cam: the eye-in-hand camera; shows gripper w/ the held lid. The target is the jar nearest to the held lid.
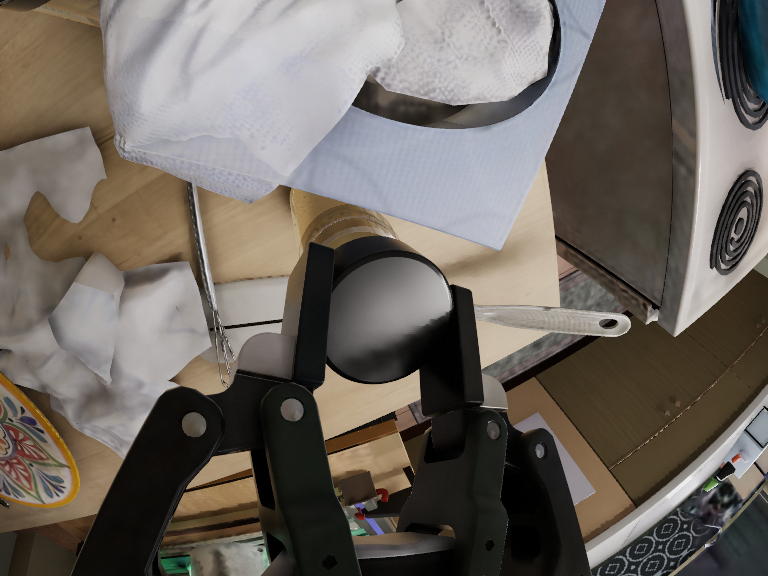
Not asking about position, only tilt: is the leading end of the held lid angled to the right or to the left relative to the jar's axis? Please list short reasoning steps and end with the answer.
Leading end at (370, 301)
10 mm back along its center line: (381, 314)
If it were straight, that would be at (378, 319)
The difference has a component of 4.1 px to the right
At about 3.5 px/mm, that's 4.1 / 3.5 = 1.2 mm
Its rear end leans asin(1.2 / 10) = 7° that way, so its leading end points to the left
Final answer: left

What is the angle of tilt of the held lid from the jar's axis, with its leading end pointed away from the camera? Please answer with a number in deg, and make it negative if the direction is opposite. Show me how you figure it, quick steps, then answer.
Leading end at (370, 301)
10 mm back along its center line: (381, 314)
If it were straight, that would be at (378, 319)
The difference has a component of 2.8 px nearer to the camera
At about 2.79 px/mm, that's 2.8 / 2.79 = 1.0 mm
Its rear end leans asin(1.0 / 10) = 6° that way, so its leading end points further from the camera
Final answer: 6
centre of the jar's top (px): (358, 274)
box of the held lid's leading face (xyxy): [304, 235, 431, 359]
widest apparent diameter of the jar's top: 101 px
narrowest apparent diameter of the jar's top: 86 px
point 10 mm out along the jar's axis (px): (365, 287)
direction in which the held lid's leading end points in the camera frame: [-0.34, -0.35, 0.87]
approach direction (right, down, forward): [-0.26, -0.48, 0.84]
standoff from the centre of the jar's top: 21.4 mm
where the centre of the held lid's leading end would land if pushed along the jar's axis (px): (356, 270)
